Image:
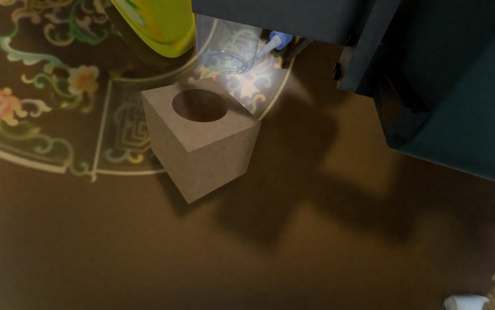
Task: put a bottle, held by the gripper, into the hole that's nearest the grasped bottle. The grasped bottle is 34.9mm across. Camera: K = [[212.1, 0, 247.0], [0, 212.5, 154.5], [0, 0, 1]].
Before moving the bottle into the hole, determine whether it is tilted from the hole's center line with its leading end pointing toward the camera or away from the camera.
toward

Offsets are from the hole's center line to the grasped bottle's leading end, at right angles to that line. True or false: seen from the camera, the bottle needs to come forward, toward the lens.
True

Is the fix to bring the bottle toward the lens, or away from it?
Toward the lens, 9 mm.

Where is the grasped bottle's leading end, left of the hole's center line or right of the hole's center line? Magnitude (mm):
right, 13 mm

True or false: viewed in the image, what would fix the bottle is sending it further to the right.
False

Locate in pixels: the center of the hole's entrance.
(200, 104)

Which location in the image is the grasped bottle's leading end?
(225, 62)

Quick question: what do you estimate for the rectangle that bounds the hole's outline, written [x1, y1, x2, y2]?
[171, 89, 228, 122]

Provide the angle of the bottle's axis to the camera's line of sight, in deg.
68°

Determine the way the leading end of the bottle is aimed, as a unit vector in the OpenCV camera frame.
[-0.18, 0.70, 0.69]

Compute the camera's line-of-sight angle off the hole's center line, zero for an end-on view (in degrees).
54°

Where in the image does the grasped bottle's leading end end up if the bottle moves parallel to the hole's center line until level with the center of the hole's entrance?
(220, 99)
